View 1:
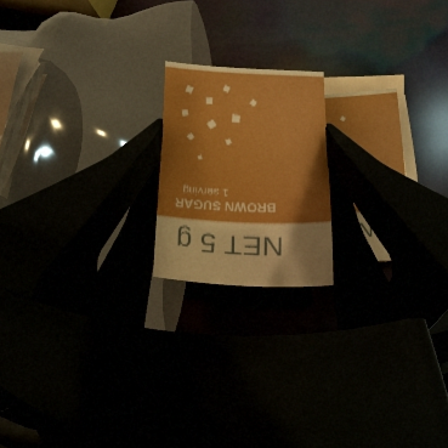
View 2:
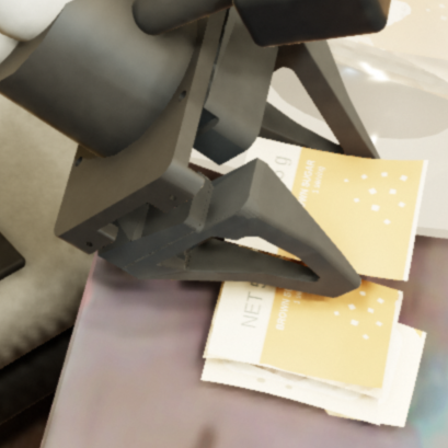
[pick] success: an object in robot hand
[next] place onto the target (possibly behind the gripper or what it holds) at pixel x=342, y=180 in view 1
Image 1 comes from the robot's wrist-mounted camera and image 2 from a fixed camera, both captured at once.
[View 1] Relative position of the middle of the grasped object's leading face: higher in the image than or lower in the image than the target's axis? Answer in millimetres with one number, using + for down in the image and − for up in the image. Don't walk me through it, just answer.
0.4

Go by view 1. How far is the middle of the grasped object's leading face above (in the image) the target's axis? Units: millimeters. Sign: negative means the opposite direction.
-0.4

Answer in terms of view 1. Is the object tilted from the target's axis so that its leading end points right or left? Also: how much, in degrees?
left, 4.7 degrees

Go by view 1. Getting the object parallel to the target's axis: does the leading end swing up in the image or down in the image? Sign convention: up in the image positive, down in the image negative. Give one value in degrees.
-3.6

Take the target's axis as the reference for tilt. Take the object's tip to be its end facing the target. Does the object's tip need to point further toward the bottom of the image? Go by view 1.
Yes

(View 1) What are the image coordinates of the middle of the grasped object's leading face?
[255, 176]

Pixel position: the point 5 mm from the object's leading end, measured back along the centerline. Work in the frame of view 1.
[255, 174]

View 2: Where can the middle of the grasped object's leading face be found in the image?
[325, 217]

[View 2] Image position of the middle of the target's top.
[303, 315]

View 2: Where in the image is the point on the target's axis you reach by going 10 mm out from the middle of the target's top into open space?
[309, 299]

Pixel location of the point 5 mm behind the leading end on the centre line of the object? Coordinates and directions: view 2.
[327, 208]

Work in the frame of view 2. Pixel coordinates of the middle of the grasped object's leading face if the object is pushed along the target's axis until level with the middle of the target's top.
[313, 254]

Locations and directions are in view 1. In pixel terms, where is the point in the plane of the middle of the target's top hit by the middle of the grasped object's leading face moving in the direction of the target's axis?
[259, 185]

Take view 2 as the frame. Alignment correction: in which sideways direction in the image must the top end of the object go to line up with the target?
Right

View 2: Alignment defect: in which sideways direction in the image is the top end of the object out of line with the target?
Left
